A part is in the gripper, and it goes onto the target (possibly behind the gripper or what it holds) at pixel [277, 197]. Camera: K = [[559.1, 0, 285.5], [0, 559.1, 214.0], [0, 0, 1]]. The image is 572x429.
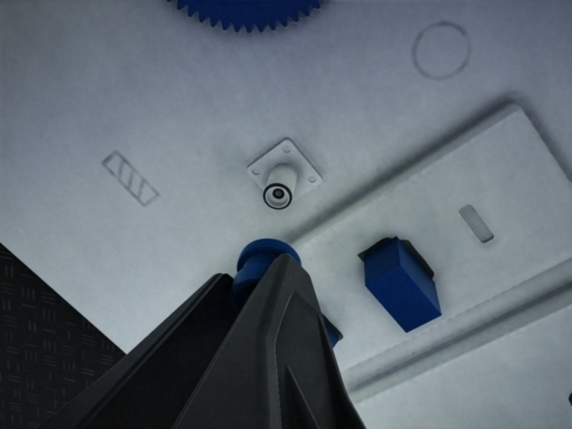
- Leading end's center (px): (270, 264)
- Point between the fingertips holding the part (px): (258, 274)
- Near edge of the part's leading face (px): (277, 238)
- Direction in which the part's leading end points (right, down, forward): [0.13, -0.49, 0.86]
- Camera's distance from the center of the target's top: 16.0 cm
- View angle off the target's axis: 28 degrees
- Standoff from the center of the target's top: 35.0 mm
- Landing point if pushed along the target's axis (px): (288, 195)
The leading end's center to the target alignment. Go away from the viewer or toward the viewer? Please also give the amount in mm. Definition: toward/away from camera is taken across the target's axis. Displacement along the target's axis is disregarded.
Away, 1.6 mm
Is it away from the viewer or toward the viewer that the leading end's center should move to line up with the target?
Away
